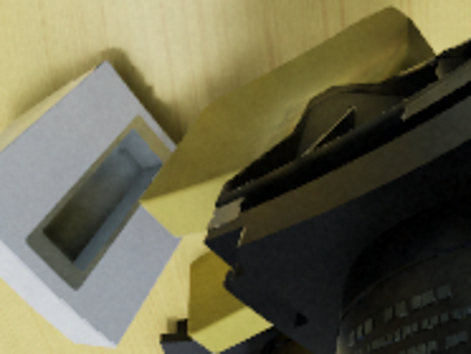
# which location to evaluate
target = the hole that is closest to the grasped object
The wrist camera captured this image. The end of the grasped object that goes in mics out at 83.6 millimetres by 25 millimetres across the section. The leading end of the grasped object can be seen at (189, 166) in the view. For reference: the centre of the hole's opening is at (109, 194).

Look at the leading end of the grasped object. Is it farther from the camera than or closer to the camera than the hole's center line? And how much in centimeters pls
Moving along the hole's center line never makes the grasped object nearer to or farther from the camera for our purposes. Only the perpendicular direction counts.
Farther, 3.39 cm
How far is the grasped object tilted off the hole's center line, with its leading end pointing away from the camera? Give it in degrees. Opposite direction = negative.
2.5
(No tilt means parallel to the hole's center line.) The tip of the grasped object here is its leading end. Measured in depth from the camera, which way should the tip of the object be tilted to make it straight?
Toward the camera
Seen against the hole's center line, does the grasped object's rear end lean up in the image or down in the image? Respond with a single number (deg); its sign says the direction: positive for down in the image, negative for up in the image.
-1.1
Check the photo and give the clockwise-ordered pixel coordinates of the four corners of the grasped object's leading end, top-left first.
(204, 106), (232, 137), (173, 236), (136, 201)
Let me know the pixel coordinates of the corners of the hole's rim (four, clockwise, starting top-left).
(133, 127), (164, 163), (82, 273), (41, 231)
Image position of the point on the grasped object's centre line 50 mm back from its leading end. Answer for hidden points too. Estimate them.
(258, 138)
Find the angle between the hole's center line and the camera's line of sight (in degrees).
35.1°
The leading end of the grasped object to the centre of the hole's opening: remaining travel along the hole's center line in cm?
2.93 cm
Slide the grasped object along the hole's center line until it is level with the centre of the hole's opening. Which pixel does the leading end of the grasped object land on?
(155, 178)
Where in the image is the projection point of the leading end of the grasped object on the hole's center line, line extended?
(142, 184)
